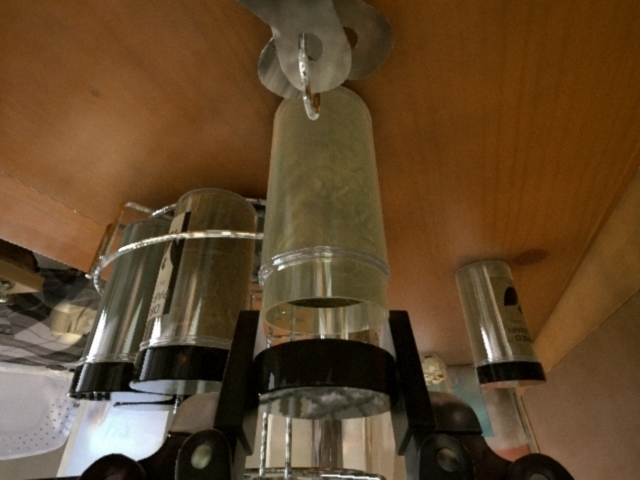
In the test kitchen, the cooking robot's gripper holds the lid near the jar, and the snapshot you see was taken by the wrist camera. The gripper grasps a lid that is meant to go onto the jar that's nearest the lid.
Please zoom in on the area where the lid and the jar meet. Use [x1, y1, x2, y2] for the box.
[190, 180, 460, 450]
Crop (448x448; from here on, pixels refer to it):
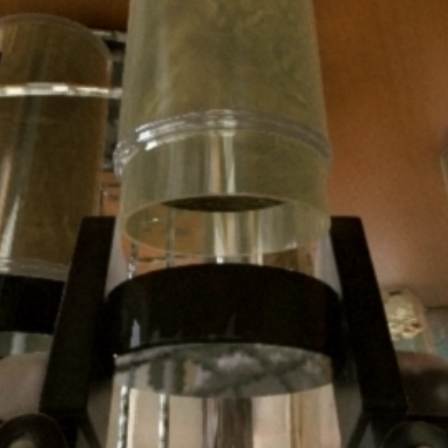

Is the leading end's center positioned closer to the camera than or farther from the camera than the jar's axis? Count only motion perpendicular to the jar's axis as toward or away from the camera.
farther

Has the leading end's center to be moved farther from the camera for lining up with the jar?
no

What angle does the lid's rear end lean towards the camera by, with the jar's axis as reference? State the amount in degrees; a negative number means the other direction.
8

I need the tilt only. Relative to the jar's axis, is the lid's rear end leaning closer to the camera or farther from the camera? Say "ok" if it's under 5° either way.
closer

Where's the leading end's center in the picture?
(222, 306)

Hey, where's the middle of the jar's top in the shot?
(224, 229)

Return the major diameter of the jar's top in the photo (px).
214 px

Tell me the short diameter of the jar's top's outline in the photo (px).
64 px

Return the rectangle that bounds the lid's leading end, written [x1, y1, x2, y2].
[106, 261, 339, 338]

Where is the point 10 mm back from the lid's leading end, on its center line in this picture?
(223, 361)

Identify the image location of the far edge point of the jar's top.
(224, 257)

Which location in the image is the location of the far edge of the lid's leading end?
(223, 338)

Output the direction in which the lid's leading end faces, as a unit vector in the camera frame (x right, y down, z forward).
[0.00, -0.79, 0.62]

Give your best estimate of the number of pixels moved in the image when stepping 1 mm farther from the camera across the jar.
1.6

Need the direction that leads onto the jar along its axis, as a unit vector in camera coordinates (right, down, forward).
[-0.01, -0.87, 0.50]

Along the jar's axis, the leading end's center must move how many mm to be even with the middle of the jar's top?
12.2 mm

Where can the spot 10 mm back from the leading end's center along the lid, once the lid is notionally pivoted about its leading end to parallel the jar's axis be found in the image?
(223, 362)

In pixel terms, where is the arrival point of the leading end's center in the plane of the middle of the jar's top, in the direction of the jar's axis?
(222, 243)

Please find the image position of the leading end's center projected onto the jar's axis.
(224, 296)
